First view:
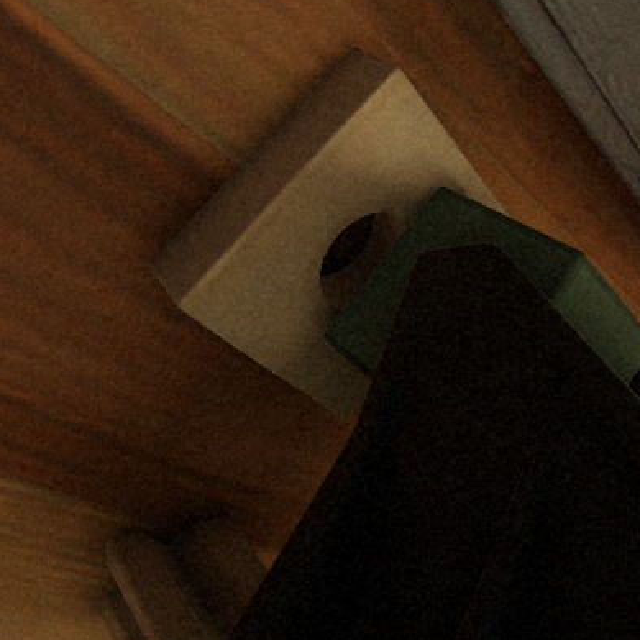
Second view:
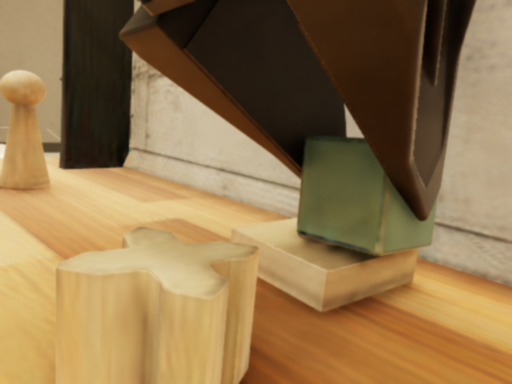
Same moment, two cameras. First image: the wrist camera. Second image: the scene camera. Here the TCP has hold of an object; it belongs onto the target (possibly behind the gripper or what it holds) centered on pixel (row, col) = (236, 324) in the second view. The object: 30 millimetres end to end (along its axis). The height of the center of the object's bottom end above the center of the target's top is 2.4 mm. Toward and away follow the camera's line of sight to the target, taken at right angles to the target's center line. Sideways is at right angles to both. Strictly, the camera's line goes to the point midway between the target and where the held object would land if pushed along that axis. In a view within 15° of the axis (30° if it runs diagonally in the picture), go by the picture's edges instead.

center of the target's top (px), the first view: [370, 264]
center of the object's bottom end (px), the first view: [430, 303]
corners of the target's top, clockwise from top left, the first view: [399, 65], [519, 225], [350, 421], [176, 308]
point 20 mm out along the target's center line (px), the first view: [455, 333]
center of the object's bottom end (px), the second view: [363, 240]
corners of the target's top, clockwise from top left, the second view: [230, 226], [320, 214], [420, 246], [329, 271]
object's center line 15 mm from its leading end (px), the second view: [368, 190]
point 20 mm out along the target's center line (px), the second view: [331, 175]
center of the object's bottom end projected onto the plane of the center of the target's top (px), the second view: [361, 248]
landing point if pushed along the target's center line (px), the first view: [421, 295]
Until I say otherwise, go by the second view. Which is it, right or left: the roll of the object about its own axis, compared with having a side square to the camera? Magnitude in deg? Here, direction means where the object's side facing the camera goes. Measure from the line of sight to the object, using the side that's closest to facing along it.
left, 32.9°
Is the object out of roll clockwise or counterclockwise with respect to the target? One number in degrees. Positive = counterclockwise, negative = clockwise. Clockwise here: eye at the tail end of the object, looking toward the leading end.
1.5
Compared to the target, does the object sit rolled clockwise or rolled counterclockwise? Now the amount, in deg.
counterclockwise, 1.5°
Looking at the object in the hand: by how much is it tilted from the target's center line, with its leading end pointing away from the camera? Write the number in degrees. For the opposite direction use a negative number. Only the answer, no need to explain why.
-5.1
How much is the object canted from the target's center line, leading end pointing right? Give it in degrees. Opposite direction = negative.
1.5
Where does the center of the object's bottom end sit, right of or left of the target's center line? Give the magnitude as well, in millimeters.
right, 11.8 mm
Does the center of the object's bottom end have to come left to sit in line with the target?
yes
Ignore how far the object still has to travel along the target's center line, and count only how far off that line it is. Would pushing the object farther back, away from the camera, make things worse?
No
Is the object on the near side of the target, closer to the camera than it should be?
Yes
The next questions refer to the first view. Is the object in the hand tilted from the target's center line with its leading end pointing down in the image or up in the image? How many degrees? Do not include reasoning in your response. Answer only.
down, 3.4°
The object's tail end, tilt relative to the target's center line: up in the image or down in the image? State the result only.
up
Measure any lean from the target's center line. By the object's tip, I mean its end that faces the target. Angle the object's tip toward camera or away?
toward
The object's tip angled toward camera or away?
away
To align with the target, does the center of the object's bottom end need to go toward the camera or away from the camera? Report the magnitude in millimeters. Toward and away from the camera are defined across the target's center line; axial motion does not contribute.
toward, 13.5 mm
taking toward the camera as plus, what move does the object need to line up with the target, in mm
+13.5 mm
